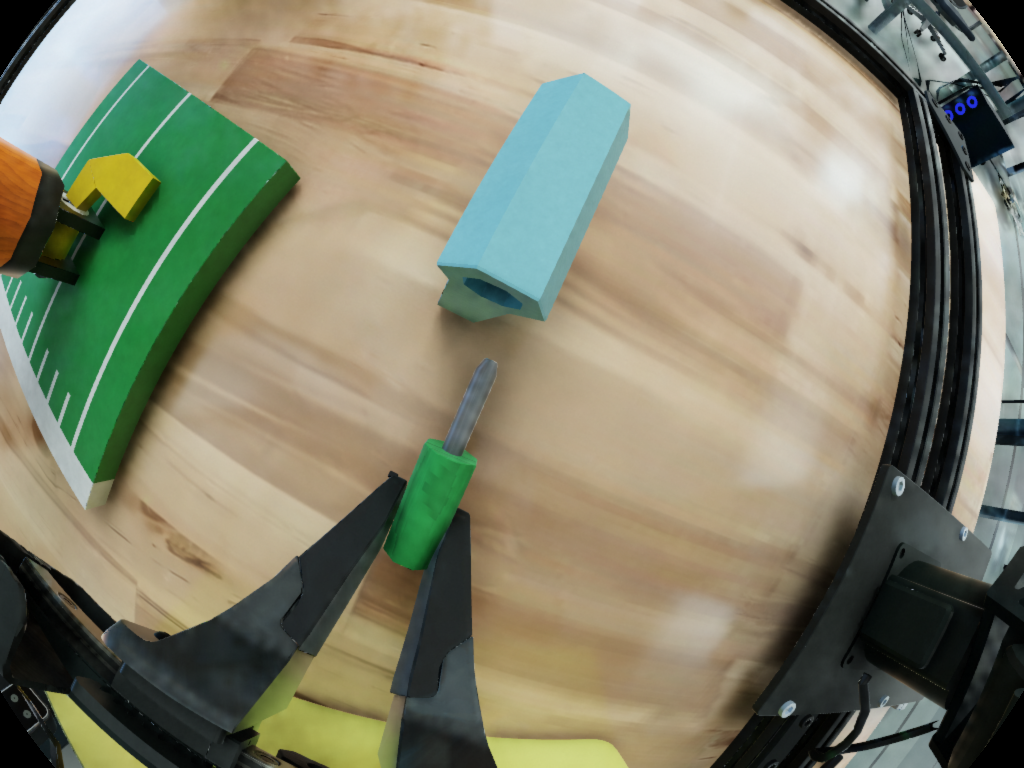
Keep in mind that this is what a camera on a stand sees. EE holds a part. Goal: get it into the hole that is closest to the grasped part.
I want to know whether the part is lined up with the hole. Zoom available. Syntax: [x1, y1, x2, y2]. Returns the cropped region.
[280, 200, 670, 590]
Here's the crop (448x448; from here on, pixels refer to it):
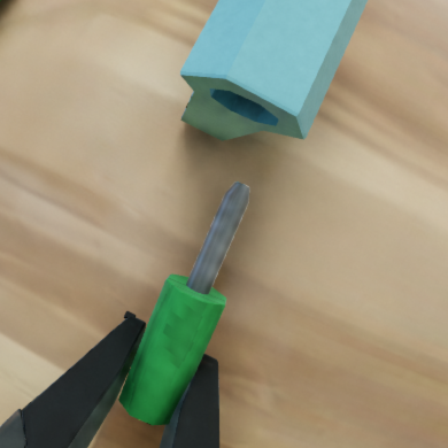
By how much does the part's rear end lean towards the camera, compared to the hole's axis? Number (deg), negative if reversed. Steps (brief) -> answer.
Leading end at [243, 184]
50 mm back along its center line: [153, 393]
If it were straight, that would be at [144, 403]
The difference has a component of 10.9 px away from the camera
At about 1.78 px/mm, that's 10.9 / 1.78 = 6.1 mm
Its rear end leans asin(6.1 / 50) = 7° that way, so its leading end points towards the camera
Answer: -7
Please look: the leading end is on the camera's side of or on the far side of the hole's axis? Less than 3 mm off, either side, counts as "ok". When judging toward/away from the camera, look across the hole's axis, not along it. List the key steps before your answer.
Leading end at [243, 184], hole at [243, 107]
Gap along the axis ≈ 12.4 mm
Pushed straight in, it lands at [268, 128]
Its miss has a component of 8.6 px away from the camera
Scale that way ≈ 1.17 px/mm
Offset = 8.6 / 1.17 = 7.4 mm
Answer: far side
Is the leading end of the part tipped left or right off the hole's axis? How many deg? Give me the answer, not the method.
left, 1°
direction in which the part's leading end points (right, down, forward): [0.41, -0.91, -0.06]
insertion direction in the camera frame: [0.41, -0.91, 0.06]
